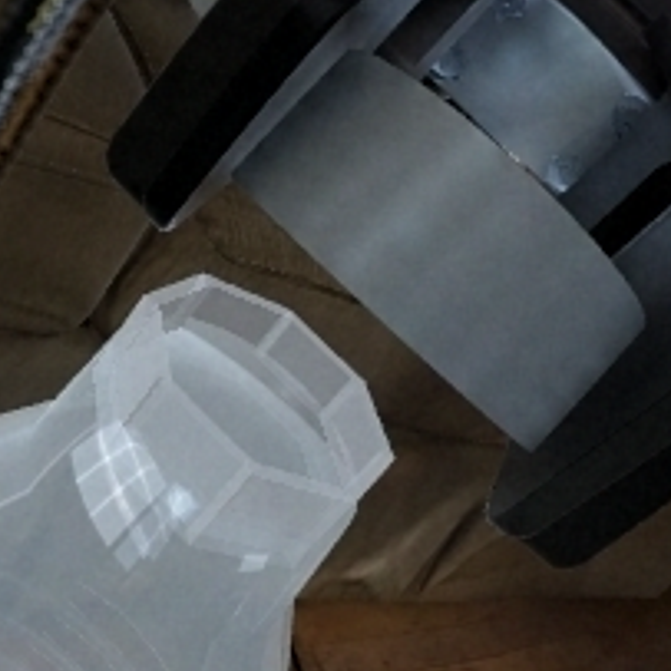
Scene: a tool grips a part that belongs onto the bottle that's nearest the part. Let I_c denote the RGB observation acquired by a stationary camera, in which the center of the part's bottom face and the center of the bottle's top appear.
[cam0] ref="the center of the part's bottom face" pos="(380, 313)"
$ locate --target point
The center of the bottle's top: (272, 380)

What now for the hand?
Tilt the part's back end 22 deg towards the camera, pivoting on its lower end. Move the part 2.9 mm left and 3.0 mm away from the camera. Then slide it straight on.

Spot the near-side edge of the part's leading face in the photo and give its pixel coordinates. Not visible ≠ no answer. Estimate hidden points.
(383, 323)

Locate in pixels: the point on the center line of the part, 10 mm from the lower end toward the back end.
(473, 212)

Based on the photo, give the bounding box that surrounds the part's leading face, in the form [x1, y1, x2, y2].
[230, 174, 531, 452]

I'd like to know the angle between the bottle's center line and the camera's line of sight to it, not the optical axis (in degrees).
60

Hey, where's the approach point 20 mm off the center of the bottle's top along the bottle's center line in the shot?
(428, 196)

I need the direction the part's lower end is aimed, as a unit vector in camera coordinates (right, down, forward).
[-0.68, 0.73, -0.04]

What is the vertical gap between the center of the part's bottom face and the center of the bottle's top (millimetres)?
11.9

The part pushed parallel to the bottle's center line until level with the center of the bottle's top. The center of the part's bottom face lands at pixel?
(287, 419)
